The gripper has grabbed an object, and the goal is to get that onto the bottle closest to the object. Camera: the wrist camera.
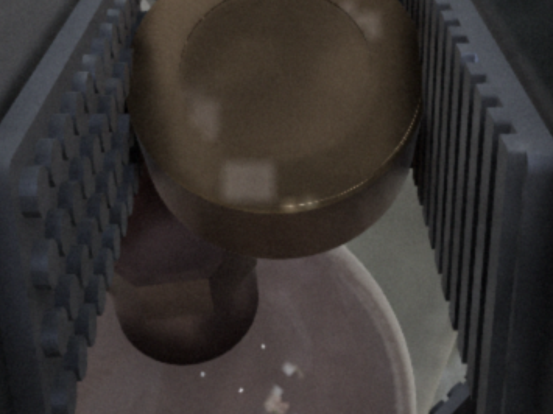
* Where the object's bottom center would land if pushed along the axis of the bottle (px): [285, 248]
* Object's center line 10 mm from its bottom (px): [277, 90]
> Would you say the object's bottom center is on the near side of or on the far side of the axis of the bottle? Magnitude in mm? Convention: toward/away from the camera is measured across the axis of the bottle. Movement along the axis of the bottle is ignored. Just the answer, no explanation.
Near side, 8.6 mm
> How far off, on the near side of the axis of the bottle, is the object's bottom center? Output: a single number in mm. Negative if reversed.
8.6
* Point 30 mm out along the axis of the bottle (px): [134, 64]
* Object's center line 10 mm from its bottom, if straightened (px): [277, 75]
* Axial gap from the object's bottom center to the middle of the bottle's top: 25.4 mm
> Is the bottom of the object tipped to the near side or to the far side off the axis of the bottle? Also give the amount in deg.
Far side, 10.0°
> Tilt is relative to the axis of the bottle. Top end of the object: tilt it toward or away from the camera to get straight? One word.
away
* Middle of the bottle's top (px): [167, 208]
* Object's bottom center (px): [279, 134]
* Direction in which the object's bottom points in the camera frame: [0.00, 0.41, 0.91]
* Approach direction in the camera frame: [0.01, 0.57, 0.82]
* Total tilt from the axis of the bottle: 10.1°
